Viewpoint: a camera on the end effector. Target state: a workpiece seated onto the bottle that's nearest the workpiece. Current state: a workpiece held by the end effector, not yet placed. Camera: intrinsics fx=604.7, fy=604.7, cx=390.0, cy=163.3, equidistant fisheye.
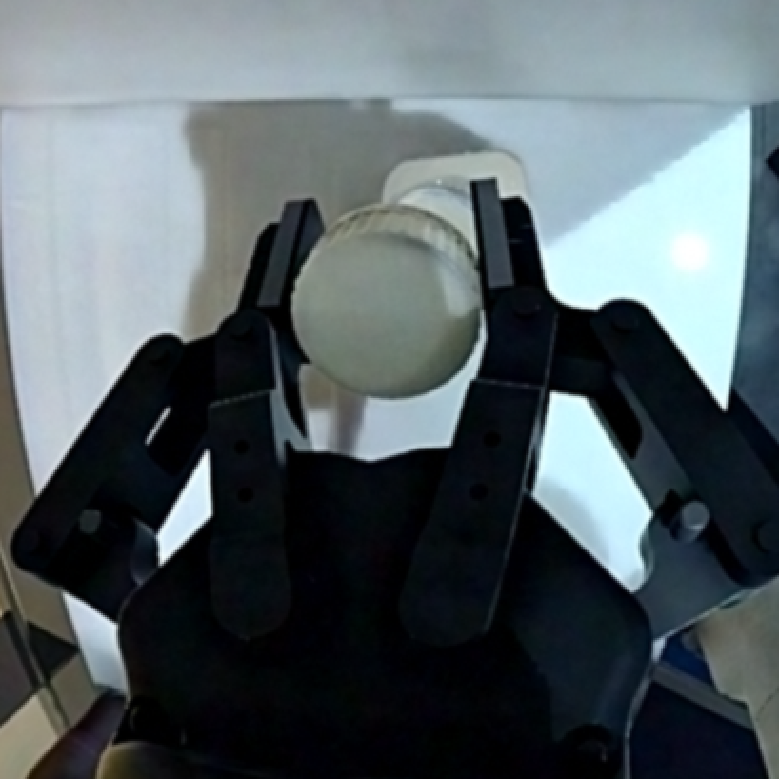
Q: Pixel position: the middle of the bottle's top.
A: (430, 255)
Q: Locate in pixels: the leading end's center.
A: (394, 286)
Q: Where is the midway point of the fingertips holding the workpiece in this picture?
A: (395, 229)
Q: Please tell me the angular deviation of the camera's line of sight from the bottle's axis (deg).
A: 13
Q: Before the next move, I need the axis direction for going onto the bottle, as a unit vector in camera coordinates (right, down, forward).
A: [0.21, -0.02, 0.98]
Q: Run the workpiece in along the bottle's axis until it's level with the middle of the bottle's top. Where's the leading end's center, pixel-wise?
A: (418, 262)
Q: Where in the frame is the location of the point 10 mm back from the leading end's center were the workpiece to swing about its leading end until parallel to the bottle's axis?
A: (385, 296)
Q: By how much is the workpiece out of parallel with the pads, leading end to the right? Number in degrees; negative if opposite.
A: 0
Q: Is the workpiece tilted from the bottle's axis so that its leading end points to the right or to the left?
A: left
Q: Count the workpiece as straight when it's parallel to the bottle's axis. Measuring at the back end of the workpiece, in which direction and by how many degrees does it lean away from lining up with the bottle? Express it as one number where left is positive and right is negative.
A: -5°
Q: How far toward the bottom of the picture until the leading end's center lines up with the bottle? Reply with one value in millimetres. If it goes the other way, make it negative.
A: -2.1
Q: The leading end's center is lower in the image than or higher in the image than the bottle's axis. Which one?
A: lower
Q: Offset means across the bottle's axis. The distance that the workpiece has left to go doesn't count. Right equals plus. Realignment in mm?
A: 3.5 mm
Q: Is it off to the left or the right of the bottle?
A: left
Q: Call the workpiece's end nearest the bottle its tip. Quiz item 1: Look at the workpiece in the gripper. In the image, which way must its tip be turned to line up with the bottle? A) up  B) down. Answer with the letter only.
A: B
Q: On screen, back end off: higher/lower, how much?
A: Lower, 10°
